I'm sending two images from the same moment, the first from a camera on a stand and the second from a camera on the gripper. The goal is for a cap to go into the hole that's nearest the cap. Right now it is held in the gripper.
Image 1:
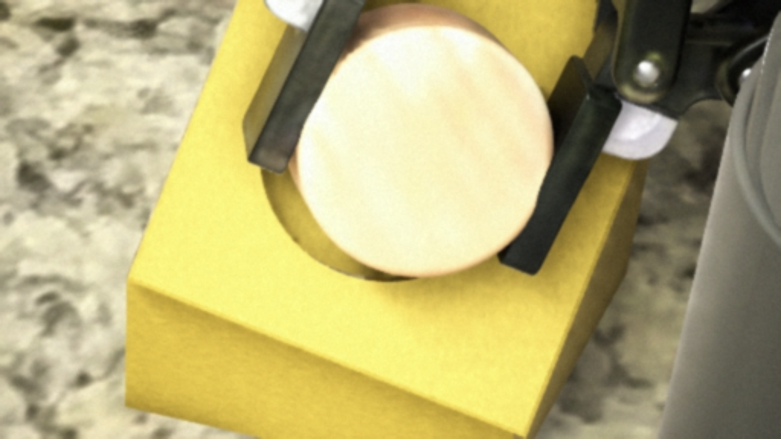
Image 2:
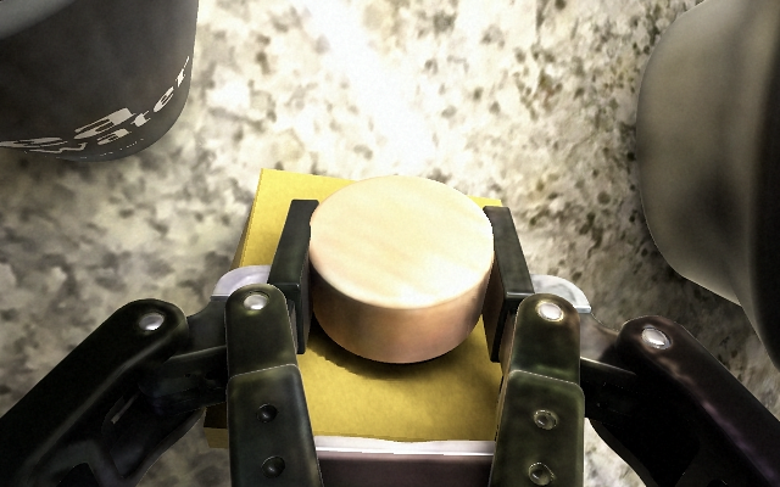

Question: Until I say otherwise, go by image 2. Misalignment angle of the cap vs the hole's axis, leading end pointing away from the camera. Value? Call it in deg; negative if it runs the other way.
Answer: -7
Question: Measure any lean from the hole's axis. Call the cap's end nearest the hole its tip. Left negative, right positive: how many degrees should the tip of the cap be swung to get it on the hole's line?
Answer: -11°
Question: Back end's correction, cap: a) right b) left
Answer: a
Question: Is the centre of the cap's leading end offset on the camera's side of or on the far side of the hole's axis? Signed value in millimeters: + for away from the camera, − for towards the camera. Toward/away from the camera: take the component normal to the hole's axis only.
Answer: -5.8
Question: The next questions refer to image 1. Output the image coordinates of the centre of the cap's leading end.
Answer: (406, 126)
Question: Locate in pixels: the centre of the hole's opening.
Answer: (388, 153)
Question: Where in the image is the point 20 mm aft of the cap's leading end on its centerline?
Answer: (425, 150)
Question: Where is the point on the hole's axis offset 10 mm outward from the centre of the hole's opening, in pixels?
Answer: (393, 154)
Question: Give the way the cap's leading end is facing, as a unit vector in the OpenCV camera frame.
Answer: [-0.16, -0.25, 0.96]
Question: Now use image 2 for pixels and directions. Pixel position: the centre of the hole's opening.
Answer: (395, 286)
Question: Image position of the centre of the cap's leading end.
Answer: (397, 291)
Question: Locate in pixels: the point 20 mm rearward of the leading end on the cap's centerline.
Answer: (400, 238)
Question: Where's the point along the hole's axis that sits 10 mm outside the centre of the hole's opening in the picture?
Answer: (401, 267)
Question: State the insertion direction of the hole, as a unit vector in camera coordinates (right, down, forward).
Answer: [-0.17, 0.59, 0.79]
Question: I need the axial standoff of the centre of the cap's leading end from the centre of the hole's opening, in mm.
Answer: 6.7 mm
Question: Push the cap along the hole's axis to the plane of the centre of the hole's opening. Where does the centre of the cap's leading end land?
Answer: (392, 304)
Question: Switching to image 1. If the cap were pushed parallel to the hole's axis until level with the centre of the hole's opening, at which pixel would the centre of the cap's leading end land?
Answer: (403, 125)
